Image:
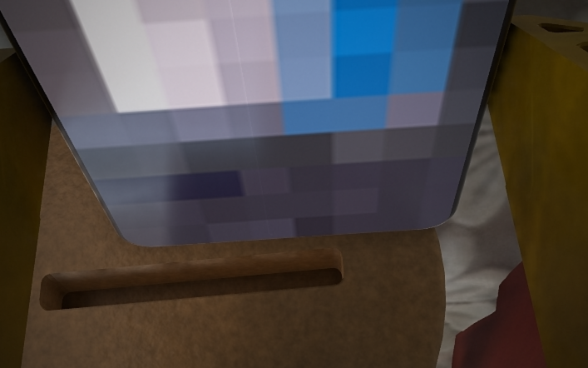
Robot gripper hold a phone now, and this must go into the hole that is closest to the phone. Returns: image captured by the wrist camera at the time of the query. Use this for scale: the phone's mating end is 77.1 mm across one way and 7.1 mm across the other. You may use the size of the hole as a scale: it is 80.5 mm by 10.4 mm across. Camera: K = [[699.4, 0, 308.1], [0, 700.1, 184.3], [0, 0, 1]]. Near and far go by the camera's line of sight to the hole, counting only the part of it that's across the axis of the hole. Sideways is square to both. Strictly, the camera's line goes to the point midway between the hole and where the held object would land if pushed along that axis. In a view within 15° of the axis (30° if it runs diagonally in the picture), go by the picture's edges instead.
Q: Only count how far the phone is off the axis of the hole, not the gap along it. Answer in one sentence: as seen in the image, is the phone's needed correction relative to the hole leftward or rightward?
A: Its needed correction is leftward.
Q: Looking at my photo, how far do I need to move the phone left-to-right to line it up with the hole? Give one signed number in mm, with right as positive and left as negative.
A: -26 mm
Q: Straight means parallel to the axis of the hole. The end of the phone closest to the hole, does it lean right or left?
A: It leans left.
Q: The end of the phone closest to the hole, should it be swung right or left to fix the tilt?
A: It should be swung right.
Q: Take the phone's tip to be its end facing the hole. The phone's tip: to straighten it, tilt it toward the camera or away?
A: Away, by 5°.
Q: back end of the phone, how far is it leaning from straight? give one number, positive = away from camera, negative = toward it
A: +5°
